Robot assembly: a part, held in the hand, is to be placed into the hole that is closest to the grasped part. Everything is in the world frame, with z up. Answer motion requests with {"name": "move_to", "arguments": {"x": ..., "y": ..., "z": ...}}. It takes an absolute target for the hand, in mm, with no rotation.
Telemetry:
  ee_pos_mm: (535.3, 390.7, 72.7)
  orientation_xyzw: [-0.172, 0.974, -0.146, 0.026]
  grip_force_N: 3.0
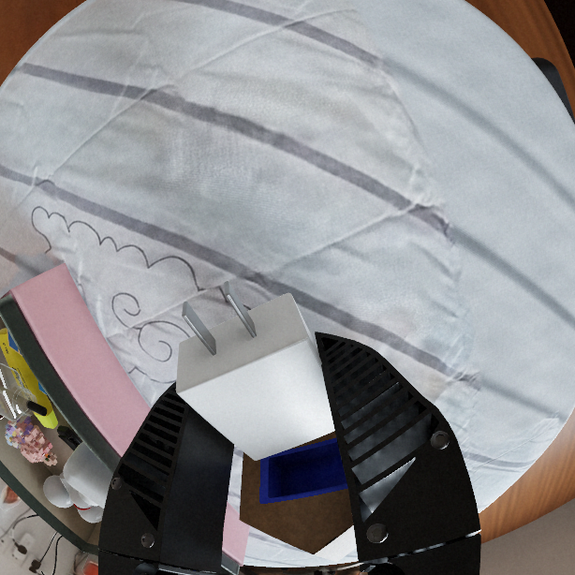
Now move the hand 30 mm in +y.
{"name": "move_to", "arguments": {"x": 535.3, "y": 420.7, "z": 72.7}}
